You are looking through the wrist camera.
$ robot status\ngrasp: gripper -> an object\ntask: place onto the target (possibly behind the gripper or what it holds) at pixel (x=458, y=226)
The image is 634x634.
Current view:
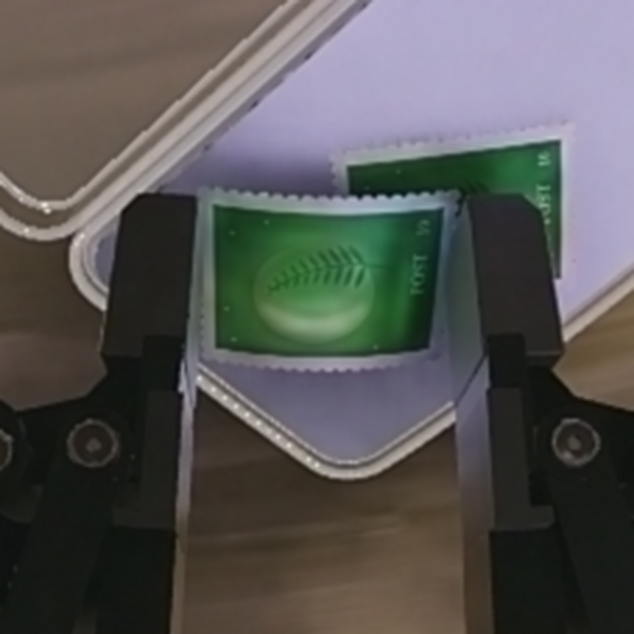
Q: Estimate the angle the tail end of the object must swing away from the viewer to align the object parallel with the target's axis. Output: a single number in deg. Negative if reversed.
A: 0.3

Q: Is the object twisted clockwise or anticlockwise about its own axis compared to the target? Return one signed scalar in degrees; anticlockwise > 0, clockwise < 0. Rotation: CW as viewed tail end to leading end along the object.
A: -7.6

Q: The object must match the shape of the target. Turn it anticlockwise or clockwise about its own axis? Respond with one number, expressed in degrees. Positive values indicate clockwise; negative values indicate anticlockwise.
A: -7.6
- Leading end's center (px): (325, 278)
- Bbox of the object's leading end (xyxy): [197, 184, 459, 359]
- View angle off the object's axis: 33.7 degrees
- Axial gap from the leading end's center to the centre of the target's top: 6.7 mm
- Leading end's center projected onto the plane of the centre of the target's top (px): (324, 249)
